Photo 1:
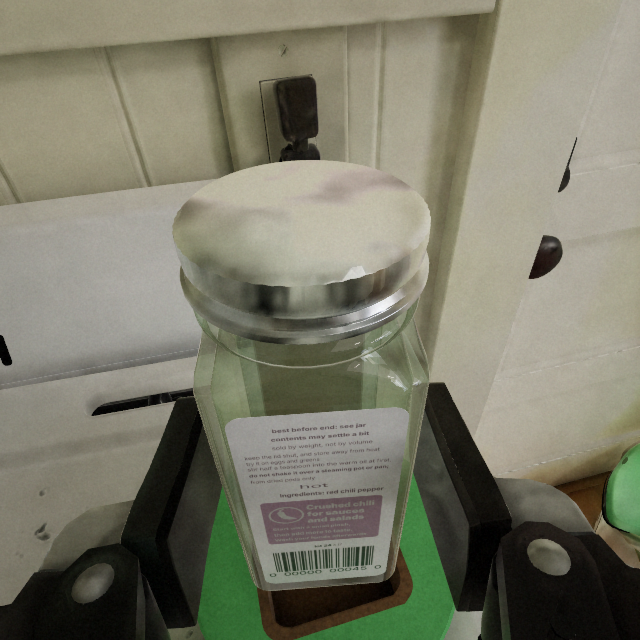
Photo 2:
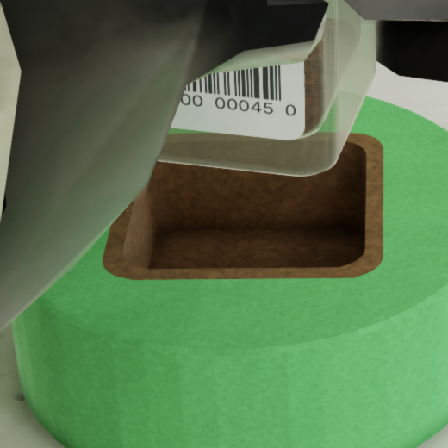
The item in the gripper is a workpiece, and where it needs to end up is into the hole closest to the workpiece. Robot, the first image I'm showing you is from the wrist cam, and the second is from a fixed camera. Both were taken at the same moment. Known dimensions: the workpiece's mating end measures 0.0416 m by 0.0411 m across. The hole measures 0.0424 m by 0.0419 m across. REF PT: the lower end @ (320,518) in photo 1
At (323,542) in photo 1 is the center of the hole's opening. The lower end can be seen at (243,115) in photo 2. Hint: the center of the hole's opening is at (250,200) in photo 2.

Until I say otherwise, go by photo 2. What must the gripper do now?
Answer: Roll the workpiece 11° counterclockwise, as seen from its top. Then push it straight in.
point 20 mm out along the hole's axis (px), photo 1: (321,515)
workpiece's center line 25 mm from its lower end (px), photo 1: (317,475)
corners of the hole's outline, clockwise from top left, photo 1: (252,501), (362,471), (406,590), (274,632)
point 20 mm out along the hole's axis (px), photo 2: (244,104)
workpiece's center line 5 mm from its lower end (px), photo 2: (242,90)
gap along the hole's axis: 17.7 mm
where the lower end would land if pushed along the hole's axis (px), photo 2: (248,200)
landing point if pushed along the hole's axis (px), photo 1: (322,542)
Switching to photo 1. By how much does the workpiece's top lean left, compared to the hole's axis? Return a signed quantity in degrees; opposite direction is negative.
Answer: -1
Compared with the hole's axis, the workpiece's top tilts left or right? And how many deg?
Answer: right, 1°
